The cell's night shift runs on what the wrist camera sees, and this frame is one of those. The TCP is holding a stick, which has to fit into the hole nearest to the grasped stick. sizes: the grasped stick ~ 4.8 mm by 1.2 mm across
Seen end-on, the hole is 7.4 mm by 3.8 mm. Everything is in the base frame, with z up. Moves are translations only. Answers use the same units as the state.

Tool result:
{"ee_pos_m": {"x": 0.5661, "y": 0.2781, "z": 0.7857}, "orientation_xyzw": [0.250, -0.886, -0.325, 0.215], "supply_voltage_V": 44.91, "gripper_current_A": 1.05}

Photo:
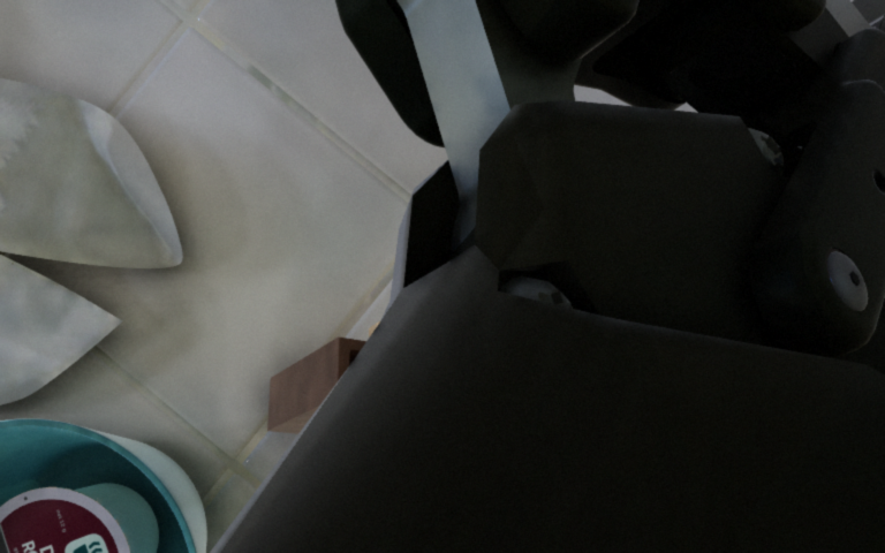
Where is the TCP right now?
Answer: {"x": 0.5661, "y": 0.2781, "z": 0.7857}
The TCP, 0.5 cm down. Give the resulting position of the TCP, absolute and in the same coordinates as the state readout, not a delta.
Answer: {"x": 0.5661, "y": 0.2781, "z": 0.7807}
